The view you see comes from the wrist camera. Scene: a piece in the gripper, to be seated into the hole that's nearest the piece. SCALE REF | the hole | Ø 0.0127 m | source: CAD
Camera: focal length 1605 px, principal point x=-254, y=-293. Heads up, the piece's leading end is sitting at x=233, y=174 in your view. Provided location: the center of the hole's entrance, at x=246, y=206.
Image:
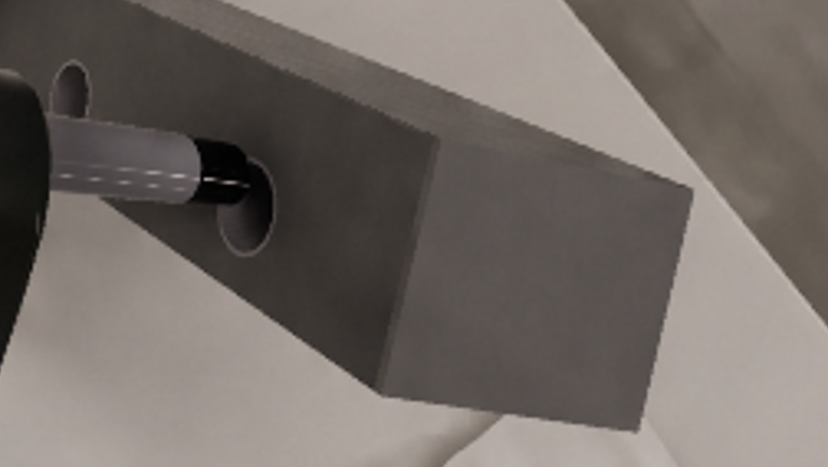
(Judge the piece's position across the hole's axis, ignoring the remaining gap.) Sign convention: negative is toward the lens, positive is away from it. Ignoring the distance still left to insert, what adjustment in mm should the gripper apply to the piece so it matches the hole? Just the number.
-1.9
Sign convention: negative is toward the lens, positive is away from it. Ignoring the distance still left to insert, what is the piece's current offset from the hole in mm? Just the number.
1.9
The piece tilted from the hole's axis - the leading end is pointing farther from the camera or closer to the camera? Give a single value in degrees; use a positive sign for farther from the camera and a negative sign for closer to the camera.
+3
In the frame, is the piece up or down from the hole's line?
It's up from the line in the frame.
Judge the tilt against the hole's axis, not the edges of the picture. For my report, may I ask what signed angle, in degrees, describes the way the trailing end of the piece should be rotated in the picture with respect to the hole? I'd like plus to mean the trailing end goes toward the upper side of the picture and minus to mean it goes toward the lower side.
+3°
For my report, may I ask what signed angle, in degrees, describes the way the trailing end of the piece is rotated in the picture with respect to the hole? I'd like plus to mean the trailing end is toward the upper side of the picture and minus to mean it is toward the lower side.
-3°
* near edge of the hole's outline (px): x=273, y=211
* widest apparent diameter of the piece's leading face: 63 px
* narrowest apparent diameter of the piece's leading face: 39 px
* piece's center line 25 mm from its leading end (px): x=89, y=157
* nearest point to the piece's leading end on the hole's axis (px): x=238, y=205
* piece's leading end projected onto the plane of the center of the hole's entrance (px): x=241, y=176
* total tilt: 4°
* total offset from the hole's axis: 4.5 mm
